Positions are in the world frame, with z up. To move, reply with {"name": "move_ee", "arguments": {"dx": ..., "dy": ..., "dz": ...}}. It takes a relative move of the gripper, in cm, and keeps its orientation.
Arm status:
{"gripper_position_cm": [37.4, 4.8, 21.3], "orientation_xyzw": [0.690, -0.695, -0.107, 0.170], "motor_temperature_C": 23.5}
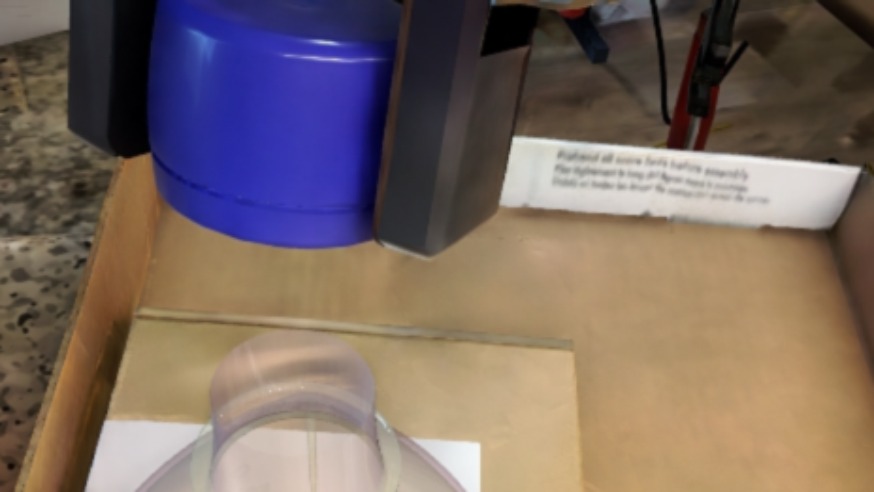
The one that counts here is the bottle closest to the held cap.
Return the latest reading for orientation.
[0.690, -0.695, -0.107, 0.170]

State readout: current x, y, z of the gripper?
[37.4, 4.8, 21.3]

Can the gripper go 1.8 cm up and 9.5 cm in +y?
{"name": "move_ee", "arguments": {"dx": 0.0, "dy": 9.5, "dz": 1.8}}
